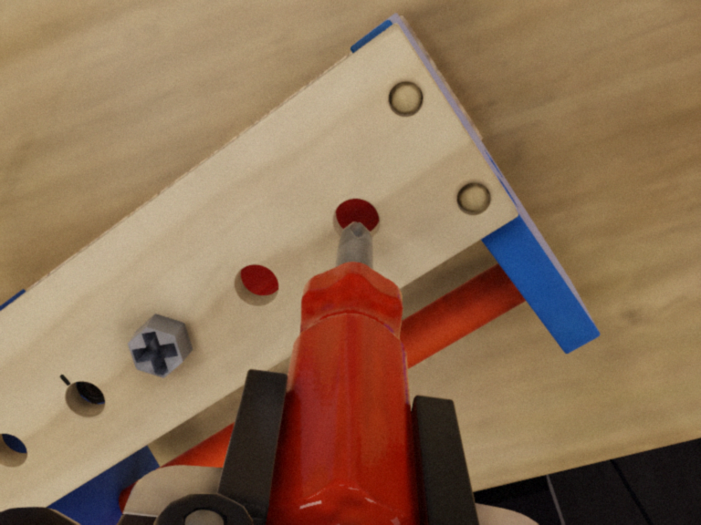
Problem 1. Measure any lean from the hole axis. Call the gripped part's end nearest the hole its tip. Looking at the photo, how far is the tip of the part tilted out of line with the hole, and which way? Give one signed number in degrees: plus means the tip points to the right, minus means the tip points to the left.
-4°
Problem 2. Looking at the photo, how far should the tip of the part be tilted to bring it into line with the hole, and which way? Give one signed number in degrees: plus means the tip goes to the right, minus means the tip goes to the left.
4°
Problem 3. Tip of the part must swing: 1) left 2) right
2
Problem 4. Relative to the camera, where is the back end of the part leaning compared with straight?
Away from the camera
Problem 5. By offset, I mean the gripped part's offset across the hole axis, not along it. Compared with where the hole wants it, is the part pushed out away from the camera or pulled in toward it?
Pulled in
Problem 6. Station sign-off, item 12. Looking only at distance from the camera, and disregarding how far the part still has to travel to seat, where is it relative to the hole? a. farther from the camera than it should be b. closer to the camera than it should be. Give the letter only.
b
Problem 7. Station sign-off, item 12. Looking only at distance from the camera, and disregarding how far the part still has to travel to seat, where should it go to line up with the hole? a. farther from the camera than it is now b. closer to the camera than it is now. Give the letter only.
a
